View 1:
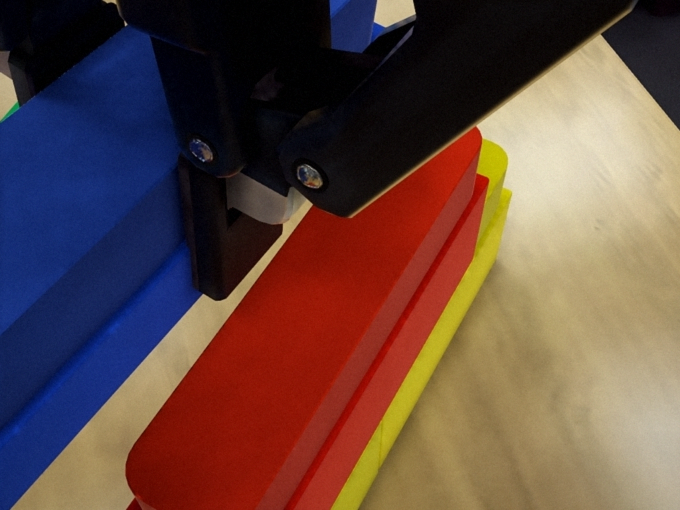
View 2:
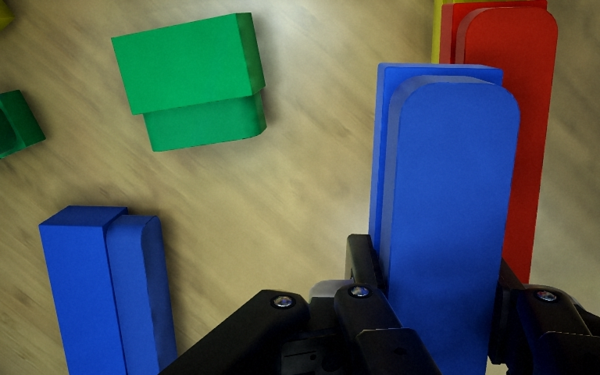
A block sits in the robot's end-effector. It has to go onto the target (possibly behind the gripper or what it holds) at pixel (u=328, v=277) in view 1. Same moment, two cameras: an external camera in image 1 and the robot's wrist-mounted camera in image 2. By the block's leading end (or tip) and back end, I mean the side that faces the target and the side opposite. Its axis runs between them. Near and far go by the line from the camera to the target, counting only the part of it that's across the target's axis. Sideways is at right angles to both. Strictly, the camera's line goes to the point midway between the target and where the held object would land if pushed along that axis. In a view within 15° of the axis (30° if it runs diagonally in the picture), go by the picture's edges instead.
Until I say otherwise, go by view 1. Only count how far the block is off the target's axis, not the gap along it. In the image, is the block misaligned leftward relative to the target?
Yes
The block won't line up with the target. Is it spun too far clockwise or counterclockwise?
It's spun 3° too far clockwise.
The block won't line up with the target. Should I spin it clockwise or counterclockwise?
Spin it 3° counterclockwise.
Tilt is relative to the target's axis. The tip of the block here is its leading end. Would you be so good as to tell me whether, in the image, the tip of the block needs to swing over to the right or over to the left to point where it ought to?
It needs to swing 6° over to the right.
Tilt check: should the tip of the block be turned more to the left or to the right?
right
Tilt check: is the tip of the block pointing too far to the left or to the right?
left
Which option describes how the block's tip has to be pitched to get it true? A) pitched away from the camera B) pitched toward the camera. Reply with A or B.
B
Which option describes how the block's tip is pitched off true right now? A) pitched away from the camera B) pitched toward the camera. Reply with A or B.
A
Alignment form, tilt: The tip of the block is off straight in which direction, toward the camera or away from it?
The tip is off straight by 2° away from the camera.
